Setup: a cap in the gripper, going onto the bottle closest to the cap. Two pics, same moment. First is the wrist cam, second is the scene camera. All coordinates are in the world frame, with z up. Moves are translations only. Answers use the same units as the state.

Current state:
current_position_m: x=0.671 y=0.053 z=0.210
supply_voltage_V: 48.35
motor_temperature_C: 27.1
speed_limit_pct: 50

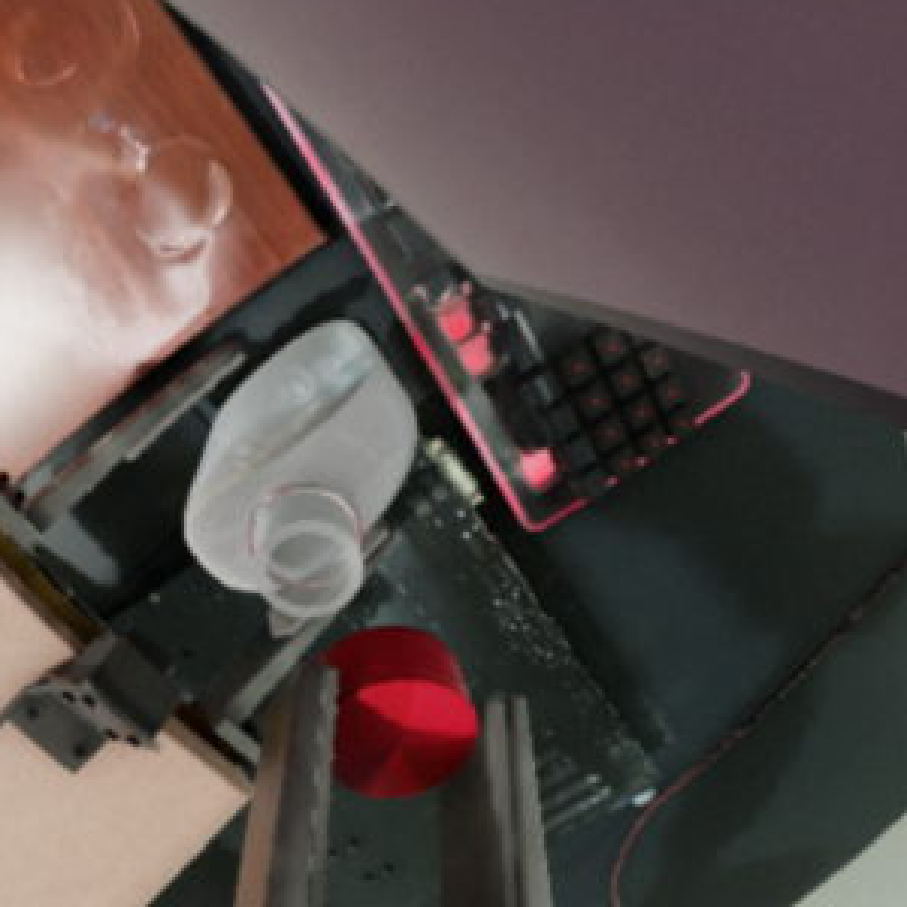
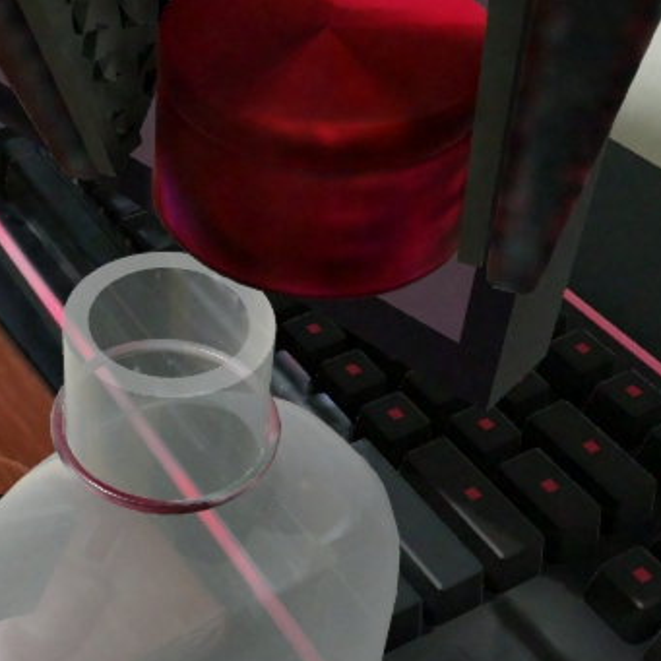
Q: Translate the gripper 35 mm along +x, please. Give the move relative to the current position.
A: x=0.035 y=0.000 z=0.000
